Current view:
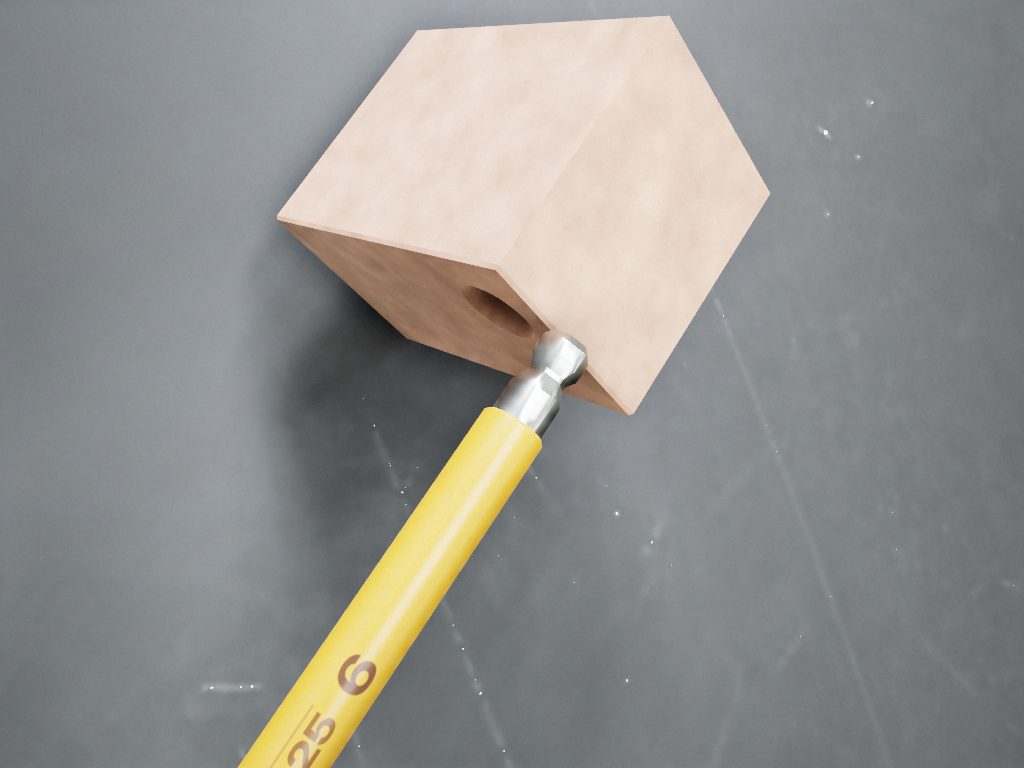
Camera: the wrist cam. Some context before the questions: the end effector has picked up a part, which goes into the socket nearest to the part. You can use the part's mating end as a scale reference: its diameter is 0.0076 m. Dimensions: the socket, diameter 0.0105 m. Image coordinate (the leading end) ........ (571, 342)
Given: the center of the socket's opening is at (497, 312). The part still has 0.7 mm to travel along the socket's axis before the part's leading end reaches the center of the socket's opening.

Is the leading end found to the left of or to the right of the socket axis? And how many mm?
Right, 9 mm
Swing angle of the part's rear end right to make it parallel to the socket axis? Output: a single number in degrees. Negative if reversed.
1
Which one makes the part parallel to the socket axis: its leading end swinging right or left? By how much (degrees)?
Left, 1°
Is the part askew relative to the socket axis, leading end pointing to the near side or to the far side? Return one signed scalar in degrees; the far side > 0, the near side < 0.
2
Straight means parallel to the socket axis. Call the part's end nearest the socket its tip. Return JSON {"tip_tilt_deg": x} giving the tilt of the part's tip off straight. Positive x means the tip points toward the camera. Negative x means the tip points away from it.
{"tip_tilt_deg": -2}
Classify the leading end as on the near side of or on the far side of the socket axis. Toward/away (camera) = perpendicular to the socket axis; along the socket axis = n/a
Near side
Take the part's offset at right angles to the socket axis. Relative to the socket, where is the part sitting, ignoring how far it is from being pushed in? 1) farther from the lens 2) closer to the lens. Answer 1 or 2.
2
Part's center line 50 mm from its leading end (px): (303, 737)
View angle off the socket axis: 74°
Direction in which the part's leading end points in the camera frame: [0.55, -0.80, 0.25]
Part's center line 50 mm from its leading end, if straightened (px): (312, 739)
